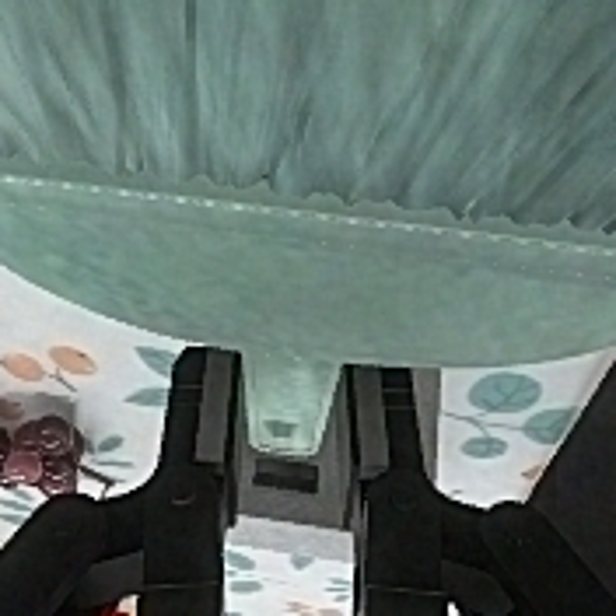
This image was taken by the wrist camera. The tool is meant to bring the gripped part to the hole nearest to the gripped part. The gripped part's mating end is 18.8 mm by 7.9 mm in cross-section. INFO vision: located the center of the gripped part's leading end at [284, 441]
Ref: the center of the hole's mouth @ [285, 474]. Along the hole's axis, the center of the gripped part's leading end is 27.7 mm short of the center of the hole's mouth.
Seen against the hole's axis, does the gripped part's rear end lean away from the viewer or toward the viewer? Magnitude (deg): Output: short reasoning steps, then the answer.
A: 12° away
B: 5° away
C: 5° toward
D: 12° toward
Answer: If it were straight, the gripped part would be seen about 27° from end-on
It's seen about 15° from end-on
Its rear end leans 27 - 15 = 12° toward the viewer, so its leading end points away from the viewer
Final answer: D
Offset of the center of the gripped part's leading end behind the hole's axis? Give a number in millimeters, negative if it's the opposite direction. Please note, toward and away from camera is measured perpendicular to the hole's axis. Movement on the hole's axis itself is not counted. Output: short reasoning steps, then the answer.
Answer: Leading end at [284, 441], hole at [285, 474]
Gap along the axis ≈ 27.7 mm
Pushed straight in, it lands at [278, 480]
Its miss has a component of 6.9 px toward the viewer
Scale that way ≈ 2.92 px/mm
Offset = 6.9 / 2.92 = 2.4 mm
Final answer: -2.4
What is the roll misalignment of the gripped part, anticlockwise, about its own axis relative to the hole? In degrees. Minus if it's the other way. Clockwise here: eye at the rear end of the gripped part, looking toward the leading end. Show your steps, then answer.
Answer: Across its leading end, its midline runs from [261, 438] to [307, 443]
Matched to the hole, that would run from [261, 437] to [307, 444]
So it's rolled about 2° anticlockwise
Final answer: 2
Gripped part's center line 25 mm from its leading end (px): [289, 415]
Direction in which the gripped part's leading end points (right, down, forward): [-0.05, 0.29, 0.95]
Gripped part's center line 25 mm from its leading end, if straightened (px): [291, 397]
